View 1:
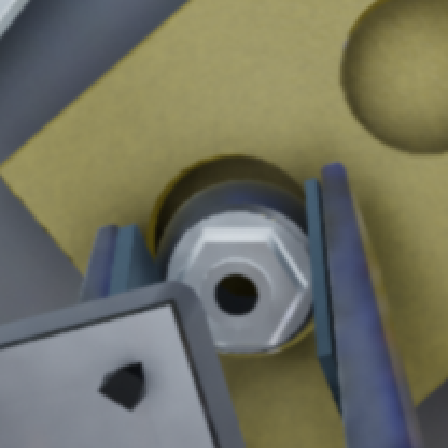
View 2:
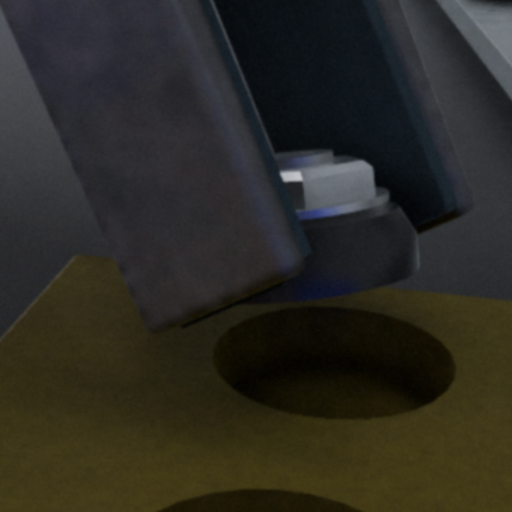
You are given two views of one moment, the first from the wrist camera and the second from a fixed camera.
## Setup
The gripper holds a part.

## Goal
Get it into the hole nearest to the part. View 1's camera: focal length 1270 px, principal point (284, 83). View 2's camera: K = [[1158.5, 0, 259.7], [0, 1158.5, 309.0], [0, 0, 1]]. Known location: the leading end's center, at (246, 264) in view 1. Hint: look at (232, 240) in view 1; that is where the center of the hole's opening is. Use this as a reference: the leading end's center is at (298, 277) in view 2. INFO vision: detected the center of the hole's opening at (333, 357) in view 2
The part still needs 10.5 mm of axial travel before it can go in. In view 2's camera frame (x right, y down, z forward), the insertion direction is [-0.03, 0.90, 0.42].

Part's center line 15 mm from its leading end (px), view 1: (236, 294)
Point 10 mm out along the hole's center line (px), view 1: (227, 242)
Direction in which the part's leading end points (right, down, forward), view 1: [0.08, -0.18, 0.98]
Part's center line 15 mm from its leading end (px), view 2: (285, 155)
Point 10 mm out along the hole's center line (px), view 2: (338, 285)
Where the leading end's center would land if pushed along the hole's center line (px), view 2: (294, 353)
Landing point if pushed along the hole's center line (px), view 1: (251, 261)
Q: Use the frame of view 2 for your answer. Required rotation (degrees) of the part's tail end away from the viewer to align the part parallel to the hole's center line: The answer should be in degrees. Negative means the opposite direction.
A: -13.0
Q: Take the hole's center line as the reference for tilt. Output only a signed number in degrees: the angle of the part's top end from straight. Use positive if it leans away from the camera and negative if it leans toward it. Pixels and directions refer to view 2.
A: 13.0
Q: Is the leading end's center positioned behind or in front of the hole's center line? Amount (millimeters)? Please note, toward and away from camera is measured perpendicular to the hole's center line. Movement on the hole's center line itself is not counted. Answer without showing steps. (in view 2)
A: Behind, 0.6 mm
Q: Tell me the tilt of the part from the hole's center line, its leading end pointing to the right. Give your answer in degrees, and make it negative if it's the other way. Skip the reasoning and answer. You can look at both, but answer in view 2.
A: 9.1
